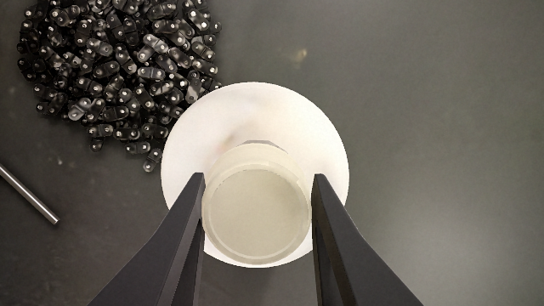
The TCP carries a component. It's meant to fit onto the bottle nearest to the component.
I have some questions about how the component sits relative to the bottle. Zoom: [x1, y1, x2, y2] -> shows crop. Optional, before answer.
[170, 100, 370, 300]
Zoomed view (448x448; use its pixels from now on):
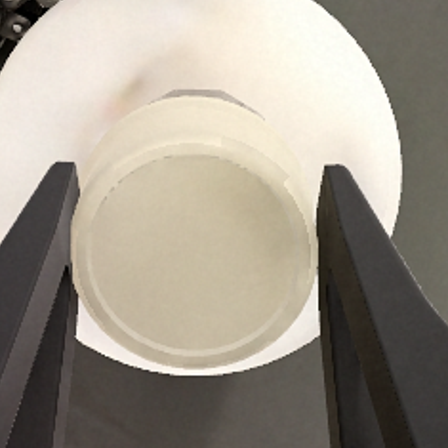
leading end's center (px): (195, 207)
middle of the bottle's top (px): (196, 176)
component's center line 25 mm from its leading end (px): (192, 257)
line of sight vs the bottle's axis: 4 deg
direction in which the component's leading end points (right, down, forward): [-0.03, -0.19, 0.98]
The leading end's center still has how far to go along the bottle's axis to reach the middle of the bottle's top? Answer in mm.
Unclear when looking along the axis: roughly 0 to 10 mm. A look from the side would settle it.
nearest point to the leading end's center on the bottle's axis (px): (196, 178)
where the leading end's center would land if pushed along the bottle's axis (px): (195, 204)
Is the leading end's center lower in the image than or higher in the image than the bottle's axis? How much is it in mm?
lower, 5.1 mm
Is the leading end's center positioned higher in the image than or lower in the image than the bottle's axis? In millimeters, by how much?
lower, 5.1 mm
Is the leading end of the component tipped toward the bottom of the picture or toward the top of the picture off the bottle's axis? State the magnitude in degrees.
up, 11 deg
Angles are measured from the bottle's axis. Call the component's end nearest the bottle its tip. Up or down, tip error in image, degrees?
Up 11°
